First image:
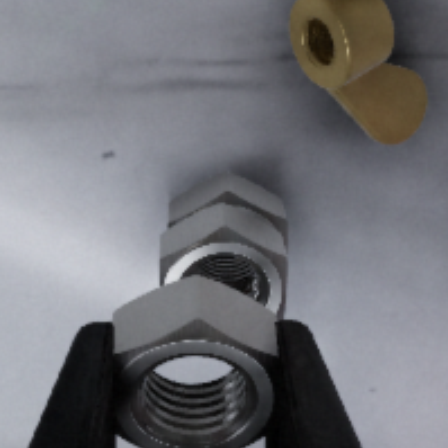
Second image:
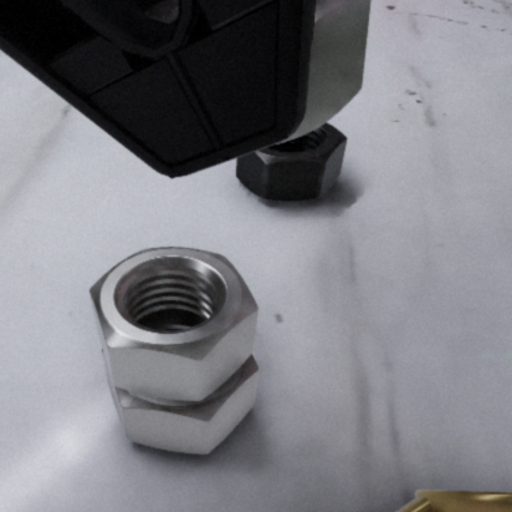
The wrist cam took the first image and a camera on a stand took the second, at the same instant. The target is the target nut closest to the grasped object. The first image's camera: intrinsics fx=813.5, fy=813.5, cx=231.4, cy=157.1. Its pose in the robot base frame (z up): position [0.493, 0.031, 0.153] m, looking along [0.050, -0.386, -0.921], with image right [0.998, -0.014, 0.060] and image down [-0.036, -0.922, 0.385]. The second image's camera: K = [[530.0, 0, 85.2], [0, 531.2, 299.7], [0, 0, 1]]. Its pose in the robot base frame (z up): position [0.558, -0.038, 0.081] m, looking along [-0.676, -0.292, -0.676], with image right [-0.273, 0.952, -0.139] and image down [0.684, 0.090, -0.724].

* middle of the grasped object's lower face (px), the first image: (193, 342)
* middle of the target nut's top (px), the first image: (222, 293)
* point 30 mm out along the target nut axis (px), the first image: (232, 402)
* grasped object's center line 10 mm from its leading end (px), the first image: (193, 391)
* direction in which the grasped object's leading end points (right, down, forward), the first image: [-0.05, -0.47, 0.88]
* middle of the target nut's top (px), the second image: (170, 290)
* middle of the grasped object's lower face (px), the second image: (239, 108)
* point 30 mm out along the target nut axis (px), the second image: (162, 101)
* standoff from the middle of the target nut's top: 26.5 mm
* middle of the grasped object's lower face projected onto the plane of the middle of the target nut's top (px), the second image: (230, 271)
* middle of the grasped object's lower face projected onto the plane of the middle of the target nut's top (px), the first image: (190, 254)

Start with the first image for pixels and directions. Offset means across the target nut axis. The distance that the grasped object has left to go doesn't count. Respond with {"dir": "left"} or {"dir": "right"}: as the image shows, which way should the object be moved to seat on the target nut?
{"dir": "right"}

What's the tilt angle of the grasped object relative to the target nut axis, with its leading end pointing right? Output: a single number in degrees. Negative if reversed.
1

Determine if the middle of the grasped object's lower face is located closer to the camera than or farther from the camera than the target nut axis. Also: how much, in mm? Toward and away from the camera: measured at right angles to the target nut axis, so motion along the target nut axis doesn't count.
closer, 8.7 mm

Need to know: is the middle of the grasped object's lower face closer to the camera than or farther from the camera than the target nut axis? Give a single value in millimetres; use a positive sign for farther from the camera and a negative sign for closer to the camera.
-8.7

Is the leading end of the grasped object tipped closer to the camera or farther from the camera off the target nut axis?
closer

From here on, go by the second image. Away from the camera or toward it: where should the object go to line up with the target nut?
Toward it

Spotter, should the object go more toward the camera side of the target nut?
Yes

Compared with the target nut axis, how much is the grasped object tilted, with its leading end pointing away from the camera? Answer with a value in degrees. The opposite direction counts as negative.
-1
